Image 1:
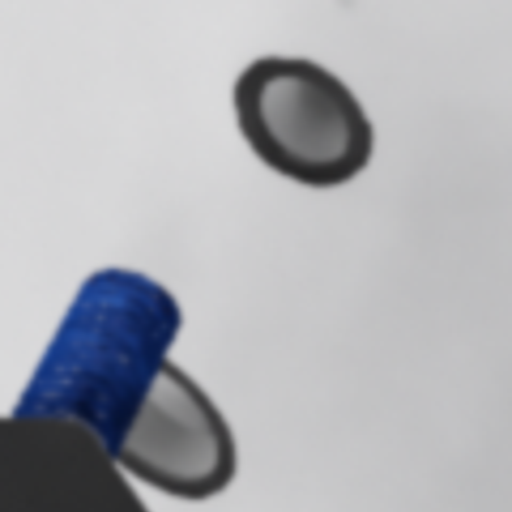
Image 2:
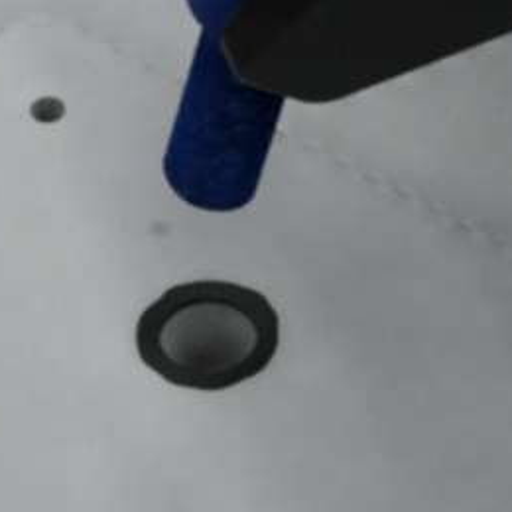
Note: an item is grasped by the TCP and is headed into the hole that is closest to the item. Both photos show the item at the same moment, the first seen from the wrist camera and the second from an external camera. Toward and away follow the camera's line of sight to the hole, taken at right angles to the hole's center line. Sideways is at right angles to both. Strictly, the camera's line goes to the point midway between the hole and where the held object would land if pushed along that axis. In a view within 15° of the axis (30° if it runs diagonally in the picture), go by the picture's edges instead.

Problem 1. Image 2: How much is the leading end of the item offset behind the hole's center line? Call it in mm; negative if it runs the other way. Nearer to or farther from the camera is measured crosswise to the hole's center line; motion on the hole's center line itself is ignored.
-2.6
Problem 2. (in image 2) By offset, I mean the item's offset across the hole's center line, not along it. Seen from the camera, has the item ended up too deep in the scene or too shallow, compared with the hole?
Too shallow
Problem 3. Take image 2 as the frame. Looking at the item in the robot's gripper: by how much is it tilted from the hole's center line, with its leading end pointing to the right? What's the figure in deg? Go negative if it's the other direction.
-12
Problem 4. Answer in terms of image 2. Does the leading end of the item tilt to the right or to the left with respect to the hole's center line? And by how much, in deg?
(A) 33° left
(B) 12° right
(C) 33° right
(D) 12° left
D
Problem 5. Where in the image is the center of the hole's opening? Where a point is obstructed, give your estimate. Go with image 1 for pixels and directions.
(300, 122)
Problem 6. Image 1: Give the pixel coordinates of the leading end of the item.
(132, 303)
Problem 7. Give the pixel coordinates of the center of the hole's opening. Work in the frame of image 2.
(208, 334)
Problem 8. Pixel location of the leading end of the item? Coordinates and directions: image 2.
(208, 177)
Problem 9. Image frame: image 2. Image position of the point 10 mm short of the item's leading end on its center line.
(232, 93)
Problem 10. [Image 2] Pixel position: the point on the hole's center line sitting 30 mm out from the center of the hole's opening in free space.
(201, 105)
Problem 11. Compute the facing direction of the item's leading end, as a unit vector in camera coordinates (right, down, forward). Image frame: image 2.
[-0.16, 0.70, 0.69]
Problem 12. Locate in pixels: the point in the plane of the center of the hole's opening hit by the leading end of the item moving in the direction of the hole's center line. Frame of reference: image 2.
(214, 356)
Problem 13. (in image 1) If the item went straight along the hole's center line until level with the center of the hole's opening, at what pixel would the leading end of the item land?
(289, 142)
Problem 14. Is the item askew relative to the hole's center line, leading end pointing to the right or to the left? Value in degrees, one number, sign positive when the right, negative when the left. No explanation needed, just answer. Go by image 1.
-12
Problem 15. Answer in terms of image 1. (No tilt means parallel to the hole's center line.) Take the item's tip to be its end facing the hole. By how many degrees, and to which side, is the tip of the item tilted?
12° to the left
